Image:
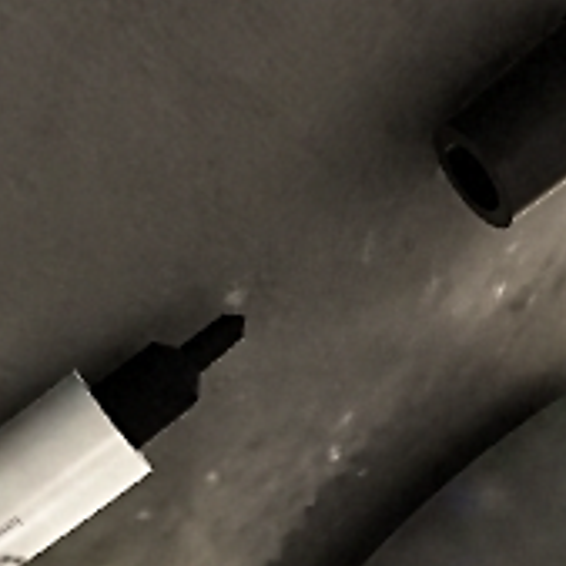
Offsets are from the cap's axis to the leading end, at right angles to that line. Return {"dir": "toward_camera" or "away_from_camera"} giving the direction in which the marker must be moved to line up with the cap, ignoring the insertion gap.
{"dir": "toward_camera"}
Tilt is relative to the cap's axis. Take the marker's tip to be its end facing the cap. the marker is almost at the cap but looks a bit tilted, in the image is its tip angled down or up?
its tip is angled up.
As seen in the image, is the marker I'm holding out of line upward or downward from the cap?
upward
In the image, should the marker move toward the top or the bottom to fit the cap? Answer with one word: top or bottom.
bottom
